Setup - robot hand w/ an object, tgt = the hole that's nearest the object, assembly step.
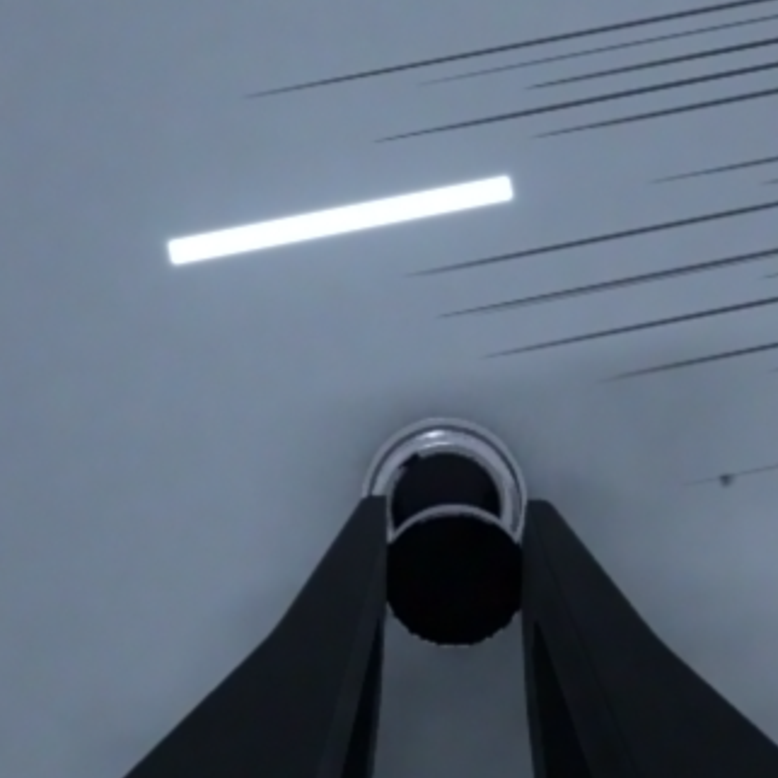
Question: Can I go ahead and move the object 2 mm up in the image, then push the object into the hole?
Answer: No. Tilt the object's rear end 11 degrees up in the image, pivoting on its leading end. Then make that move, and guide it straight in.
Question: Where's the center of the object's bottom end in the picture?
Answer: (453, 569)
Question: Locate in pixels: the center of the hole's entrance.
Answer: (445, 510)
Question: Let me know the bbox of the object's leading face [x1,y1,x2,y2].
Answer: [382, 502, 525, 635]
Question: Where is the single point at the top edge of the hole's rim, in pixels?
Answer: (445, 444)
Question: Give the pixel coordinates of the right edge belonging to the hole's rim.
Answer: (510, 510)
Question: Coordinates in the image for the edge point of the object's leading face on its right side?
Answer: (525, 569)
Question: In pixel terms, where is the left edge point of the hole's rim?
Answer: (379, 510)
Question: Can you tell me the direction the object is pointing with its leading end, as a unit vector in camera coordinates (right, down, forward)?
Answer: [0.01, -0.16, 0.99]
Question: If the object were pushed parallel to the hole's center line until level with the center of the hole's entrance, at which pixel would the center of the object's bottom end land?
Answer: (447, 521)
